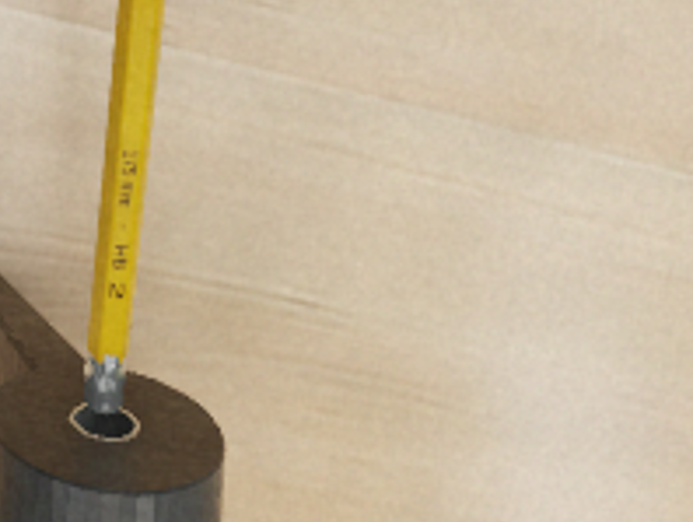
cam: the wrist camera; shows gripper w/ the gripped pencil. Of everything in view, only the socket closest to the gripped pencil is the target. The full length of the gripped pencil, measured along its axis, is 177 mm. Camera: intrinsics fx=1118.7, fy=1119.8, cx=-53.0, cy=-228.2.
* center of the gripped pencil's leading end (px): x=103, y=397
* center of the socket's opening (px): x=104, y=421
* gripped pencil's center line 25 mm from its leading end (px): x=113, y=294
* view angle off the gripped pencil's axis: 43°
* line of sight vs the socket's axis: 63°
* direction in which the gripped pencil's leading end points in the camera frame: [-0.03, 0.95, 0.32]
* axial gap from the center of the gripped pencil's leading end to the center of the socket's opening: 4.7 mm
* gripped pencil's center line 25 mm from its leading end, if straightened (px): x=111, y=265
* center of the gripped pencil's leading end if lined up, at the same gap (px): x=106, y=396
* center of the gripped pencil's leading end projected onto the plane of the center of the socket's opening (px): x=101, y=422

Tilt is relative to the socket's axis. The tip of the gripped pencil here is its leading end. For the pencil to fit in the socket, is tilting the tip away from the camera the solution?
No

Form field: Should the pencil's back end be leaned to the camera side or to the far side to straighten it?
The back end should be leaned 21° to the far side.

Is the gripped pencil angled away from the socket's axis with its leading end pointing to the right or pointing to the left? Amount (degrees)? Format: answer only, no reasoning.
2° left
